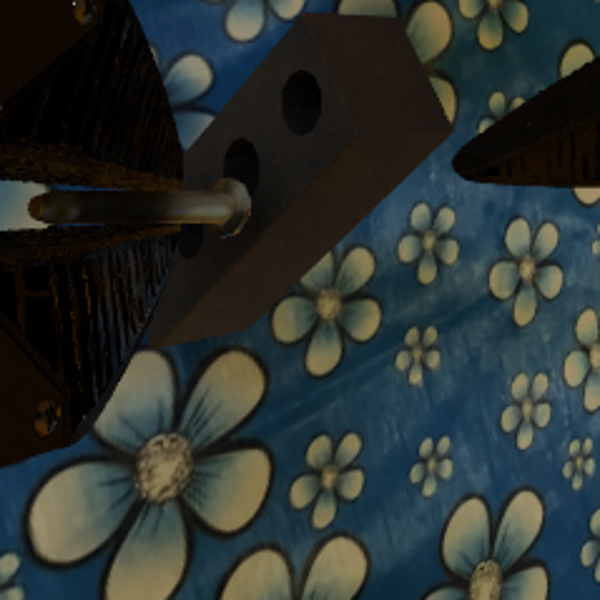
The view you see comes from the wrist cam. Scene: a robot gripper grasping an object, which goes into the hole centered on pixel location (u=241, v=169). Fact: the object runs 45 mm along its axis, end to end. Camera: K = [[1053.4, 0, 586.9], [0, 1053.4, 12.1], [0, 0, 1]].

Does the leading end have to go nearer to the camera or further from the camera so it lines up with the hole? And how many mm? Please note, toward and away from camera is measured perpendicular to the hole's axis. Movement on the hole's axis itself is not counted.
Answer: further, 7 mm
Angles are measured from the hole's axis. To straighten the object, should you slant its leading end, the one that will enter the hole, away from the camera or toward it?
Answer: toward
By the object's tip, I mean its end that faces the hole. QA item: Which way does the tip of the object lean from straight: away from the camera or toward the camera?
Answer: The tip leans 14° away from the camera.
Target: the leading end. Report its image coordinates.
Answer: (235, 207)
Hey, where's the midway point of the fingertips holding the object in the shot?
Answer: (157, 206)
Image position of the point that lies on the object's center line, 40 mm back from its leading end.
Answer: (62, 207)
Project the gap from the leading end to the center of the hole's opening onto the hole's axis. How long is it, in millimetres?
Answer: 7 mm
